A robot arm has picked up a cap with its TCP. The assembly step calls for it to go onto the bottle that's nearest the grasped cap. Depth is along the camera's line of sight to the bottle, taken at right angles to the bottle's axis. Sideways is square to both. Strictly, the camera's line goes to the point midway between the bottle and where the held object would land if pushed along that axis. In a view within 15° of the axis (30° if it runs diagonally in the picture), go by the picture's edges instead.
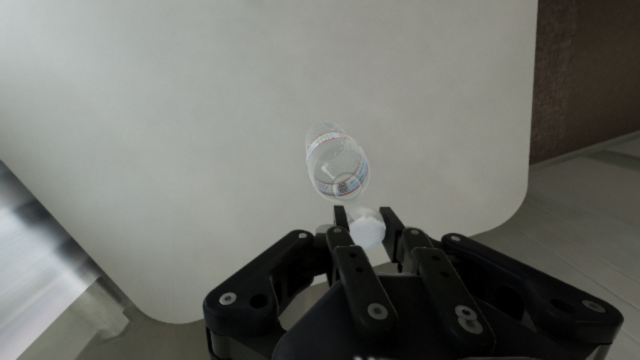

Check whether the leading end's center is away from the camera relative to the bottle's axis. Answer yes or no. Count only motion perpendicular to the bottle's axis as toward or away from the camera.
yes

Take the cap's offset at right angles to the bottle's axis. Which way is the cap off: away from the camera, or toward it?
away
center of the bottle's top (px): (349,192)
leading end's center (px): (362,223)
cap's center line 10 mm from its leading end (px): (364,232)
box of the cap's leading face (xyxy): [341, 205, 382, 240]
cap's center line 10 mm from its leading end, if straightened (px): (366,231)

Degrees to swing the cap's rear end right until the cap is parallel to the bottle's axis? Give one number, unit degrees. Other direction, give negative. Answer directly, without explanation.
+5

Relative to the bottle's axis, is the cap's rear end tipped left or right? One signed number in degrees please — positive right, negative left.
-5
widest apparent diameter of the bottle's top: 28 px
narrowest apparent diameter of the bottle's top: 24 px
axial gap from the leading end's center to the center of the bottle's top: 34 mm
